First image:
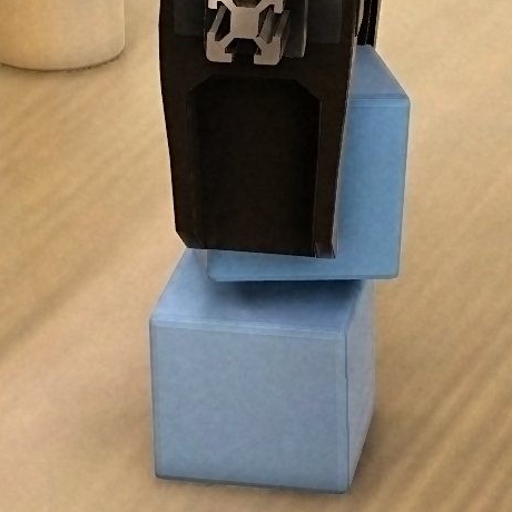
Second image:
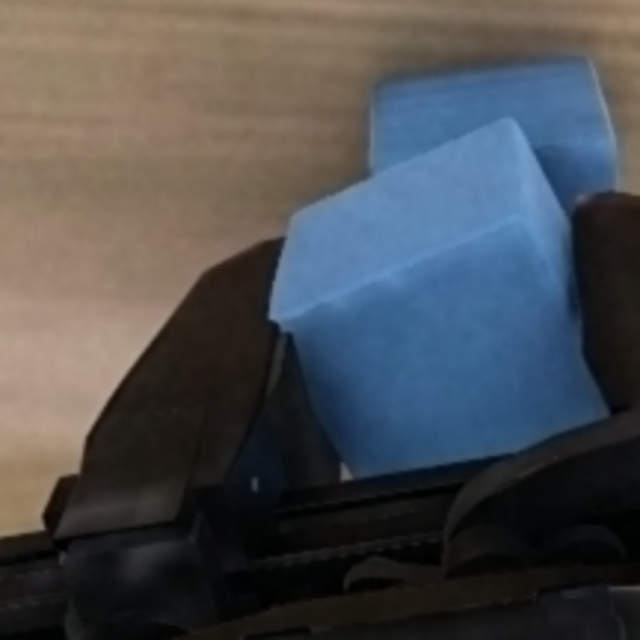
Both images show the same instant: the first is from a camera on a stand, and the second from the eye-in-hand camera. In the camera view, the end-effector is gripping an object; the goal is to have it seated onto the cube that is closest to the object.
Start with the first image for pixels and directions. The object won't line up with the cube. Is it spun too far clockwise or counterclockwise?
It's spun 20.7° too far counterclockwise.
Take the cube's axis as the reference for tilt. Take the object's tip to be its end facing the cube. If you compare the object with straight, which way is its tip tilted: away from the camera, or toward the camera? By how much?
Toward the camera, 3.0 degrees
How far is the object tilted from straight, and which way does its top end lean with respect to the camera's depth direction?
3.0 degrees, top end away from the camera
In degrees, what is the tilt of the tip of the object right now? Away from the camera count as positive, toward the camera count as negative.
-3.0°
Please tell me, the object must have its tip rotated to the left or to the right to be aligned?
To the right.
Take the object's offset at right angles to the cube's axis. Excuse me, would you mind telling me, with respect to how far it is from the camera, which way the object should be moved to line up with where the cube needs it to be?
Nearer the camera
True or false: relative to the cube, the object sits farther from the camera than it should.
True
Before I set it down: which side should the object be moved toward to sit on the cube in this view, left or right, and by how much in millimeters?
Left, 3 millimeters
